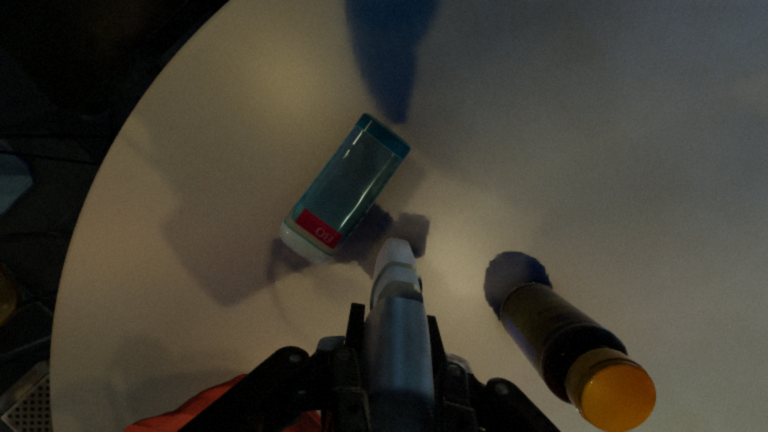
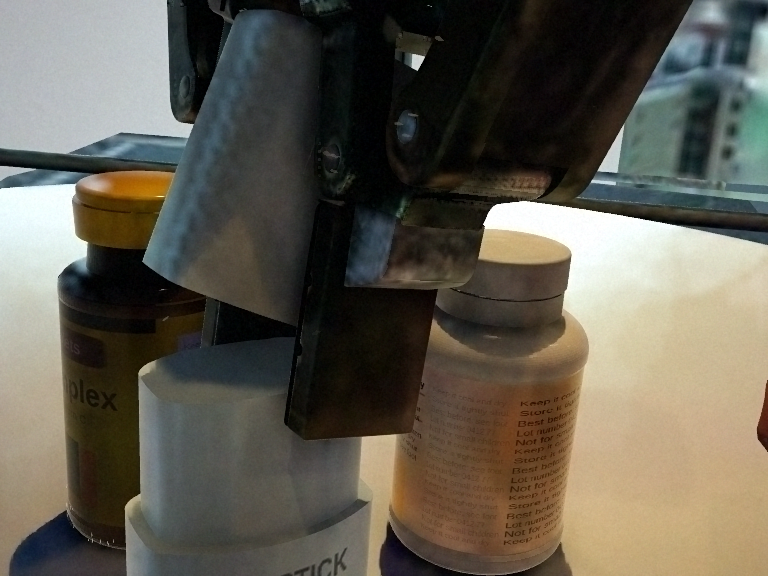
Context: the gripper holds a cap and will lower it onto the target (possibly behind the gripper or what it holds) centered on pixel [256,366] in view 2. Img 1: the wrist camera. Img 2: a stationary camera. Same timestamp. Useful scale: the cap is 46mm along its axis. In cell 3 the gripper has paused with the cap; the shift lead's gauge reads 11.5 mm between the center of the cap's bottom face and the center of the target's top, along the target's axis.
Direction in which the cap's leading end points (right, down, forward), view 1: [0.04, -0.50, 0.86]
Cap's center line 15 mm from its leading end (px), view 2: (302, 226)
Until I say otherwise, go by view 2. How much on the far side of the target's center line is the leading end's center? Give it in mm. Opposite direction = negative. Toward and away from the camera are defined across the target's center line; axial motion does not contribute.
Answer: -1
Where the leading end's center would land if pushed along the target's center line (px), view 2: (270, 368)
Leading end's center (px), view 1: (393, 331)
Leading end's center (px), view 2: (271, 307)
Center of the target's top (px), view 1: (397, 318)
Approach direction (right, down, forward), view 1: [0.01, -0.13, 0.99]
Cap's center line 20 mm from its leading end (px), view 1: (393, 368)
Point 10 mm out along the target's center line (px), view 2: (257, 313)
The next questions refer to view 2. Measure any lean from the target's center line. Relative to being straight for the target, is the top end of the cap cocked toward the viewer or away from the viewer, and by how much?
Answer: Away from the viewer, 12°
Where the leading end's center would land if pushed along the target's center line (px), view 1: (393, 321)
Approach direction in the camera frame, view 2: [-0.06, 0.95, 0.30]
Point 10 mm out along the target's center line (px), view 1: (397, 327)
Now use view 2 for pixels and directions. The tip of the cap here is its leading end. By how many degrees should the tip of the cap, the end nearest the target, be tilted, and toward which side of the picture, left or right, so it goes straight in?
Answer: 19° to the right
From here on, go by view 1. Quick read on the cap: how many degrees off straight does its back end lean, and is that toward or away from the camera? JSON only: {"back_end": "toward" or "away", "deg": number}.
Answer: {"back_end": "away", "deg": 22}
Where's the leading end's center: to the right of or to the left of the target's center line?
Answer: Left
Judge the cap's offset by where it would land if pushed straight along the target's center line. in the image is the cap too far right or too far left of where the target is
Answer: too far left
